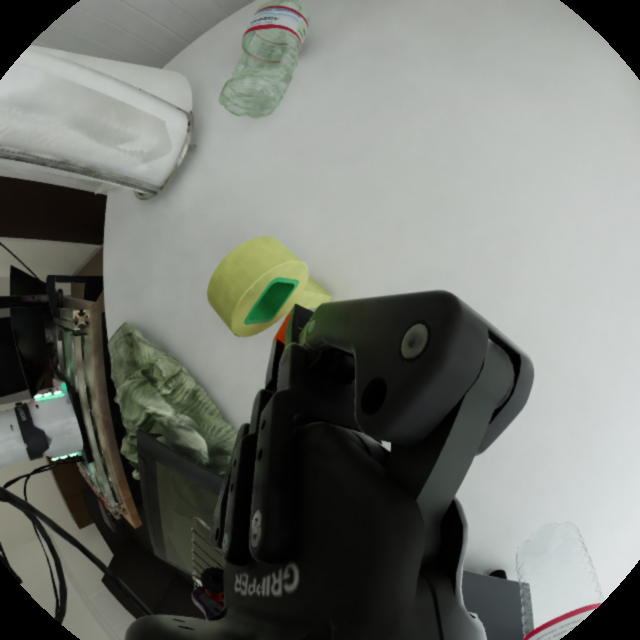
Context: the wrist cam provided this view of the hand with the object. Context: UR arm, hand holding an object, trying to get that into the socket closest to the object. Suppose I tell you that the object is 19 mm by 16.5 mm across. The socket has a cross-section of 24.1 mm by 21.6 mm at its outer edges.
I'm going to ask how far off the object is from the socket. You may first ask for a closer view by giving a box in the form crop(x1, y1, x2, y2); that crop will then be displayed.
crop(220, 250, 320, 350)
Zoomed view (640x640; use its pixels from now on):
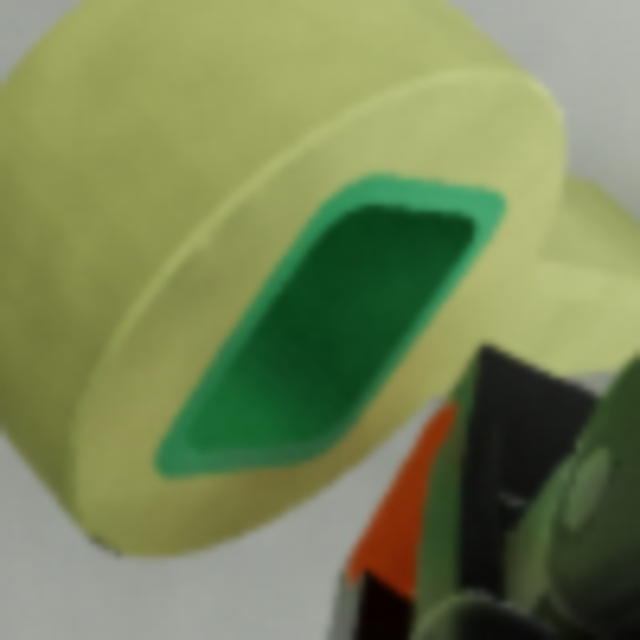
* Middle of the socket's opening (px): (334, 331)
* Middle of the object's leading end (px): (417, 463)
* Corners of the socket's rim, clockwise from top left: (341, 200), (492, 217), (330, 439), (168, 455)
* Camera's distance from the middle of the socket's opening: 13.7 cm
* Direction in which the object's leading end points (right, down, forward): [-0.82, -0.57, 0.06]
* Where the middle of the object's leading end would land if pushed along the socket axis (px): (336, 378)

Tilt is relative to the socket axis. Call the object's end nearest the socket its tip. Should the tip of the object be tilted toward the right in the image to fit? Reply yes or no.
yes

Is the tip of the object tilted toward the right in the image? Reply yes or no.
no

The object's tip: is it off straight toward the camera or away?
Toward, by 11°.

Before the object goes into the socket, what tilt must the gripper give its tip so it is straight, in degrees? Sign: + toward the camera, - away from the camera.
-11°

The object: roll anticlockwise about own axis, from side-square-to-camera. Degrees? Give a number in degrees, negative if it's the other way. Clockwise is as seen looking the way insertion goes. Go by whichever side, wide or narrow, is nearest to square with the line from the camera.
30

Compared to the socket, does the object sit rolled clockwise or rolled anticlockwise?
Anticlockwise

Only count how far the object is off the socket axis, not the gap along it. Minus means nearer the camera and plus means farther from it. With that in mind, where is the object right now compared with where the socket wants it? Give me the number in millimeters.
+6.6 mm

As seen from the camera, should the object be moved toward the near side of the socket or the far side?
near
